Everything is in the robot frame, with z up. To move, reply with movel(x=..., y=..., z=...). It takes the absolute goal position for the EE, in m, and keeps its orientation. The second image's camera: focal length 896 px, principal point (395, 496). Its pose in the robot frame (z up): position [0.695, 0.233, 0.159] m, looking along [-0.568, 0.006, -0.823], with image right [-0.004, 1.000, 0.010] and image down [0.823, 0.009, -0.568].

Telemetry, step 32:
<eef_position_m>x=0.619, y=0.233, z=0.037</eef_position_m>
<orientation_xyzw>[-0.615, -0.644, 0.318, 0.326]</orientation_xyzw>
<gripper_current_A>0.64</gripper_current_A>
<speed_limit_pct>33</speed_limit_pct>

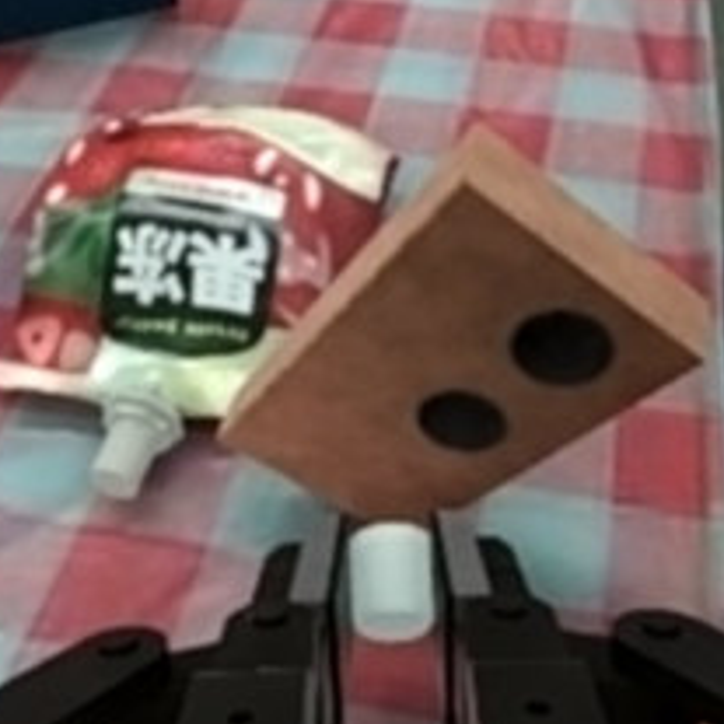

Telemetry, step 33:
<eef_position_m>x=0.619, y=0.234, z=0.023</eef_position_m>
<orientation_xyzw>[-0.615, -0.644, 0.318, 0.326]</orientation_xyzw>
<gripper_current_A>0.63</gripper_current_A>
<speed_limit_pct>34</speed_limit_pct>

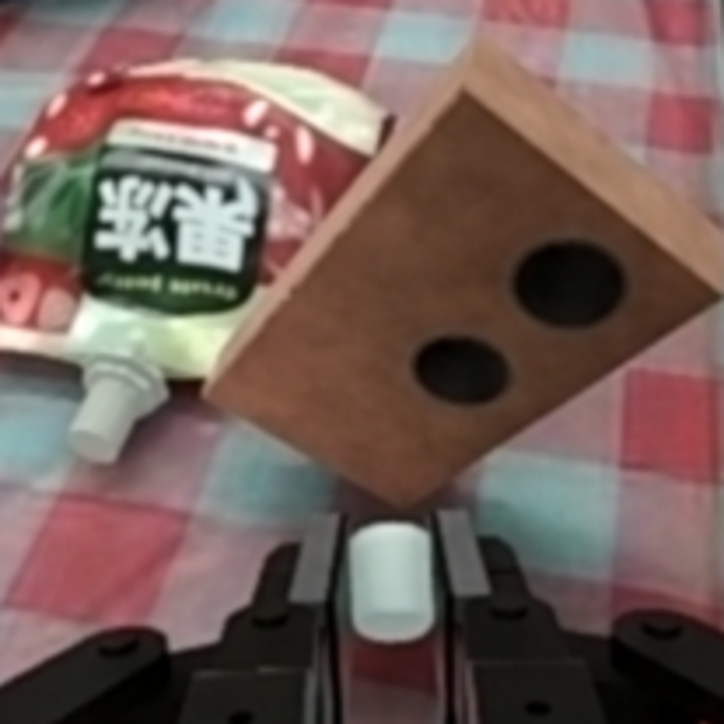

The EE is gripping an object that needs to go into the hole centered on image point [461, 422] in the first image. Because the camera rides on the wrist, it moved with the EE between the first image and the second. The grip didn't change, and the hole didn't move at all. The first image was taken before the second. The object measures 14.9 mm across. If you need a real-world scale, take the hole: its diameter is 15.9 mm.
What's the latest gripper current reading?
0.63 A
